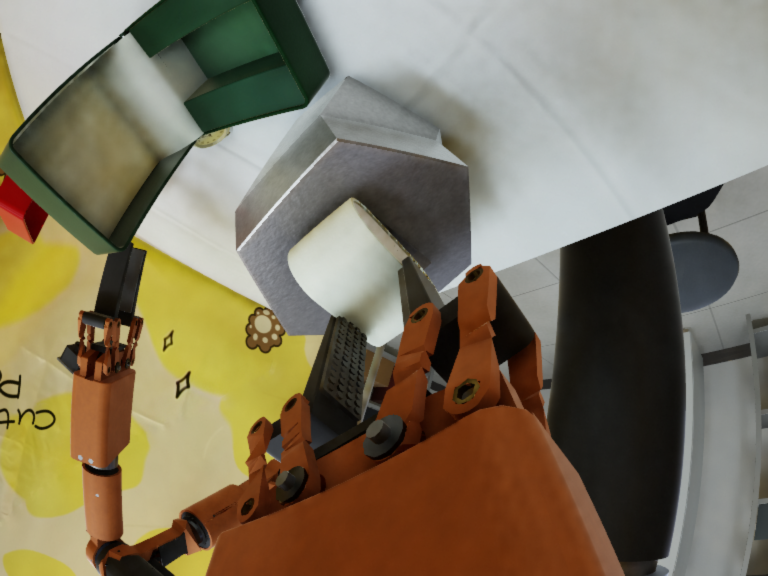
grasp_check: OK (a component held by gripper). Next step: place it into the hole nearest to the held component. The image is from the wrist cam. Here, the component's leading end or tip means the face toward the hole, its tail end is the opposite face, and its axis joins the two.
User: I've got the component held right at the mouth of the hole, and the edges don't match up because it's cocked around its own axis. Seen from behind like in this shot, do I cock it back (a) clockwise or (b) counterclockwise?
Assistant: b
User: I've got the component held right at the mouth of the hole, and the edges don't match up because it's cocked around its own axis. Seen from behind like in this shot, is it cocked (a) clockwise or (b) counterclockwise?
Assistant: a
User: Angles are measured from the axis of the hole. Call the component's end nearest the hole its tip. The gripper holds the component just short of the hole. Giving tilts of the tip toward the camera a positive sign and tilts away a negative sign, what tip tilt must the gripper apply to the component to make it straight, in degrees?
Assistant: +10°
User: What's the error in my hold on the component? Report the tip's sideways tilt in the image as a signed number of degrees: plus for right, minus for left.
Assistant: 5°
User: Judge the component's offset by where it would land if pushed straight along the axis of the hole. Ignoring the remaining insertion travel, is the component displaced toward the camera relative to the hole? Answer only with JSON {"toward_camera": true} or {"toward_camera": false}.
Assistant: {"toward_camera": true}
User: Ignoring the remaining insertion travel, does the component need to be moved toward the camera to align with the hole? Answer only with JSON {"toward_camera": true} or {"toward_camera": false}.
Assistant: {"toward_camera": false}
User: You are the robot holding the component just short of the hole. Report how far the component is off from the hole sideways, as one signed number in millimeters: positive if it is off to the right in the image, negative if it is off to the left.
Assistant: -3.7 mm
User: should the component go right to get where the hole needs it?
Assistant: yes
